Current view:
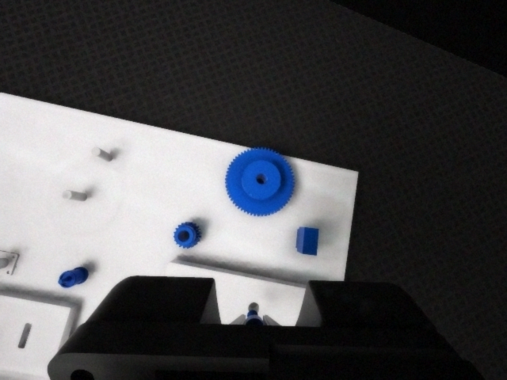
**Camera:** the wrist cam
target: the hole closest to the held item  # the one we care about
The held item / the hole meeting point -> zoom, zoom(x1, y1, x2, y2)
zoom(190, 270, 290, 370)
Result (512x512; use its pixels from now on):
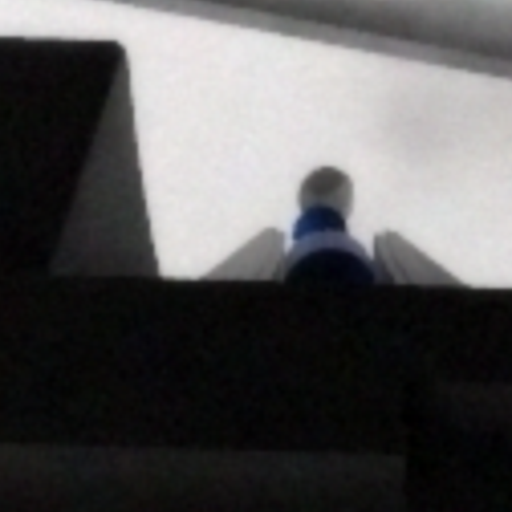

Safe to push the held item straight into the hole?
No. Tilt the held item's back end 6° farther from the camera, pivoting on its leading end. Move the held item 2.1 mm right and 2.2 mm farther from the camera. Then guide it straight in.

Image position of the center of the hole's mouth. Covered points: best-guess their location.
(327, 197)

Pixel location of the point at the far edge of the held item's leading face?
(325, 265)

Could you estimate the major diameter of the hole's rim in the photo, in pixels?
62 px

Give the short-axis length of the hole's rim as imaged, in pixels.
56 px

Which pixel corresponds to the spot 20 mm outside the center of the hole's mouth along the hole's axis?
(338, 251)

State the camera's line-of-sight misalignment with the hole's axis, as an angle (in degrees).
20°

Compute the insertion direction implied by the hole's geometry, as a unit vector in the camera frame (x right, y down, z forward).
[-0.08, 0.14, 0.99]

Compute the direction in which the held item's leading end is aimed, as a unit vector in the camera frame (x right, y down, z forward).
[-0.05, 0.24, 0.97]

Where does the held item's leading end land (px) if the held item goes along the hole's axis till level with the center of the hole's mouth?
(311, 186)

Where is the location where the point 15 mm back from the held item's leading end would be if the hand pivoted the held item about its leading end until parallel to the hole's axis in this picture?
(328, 282)
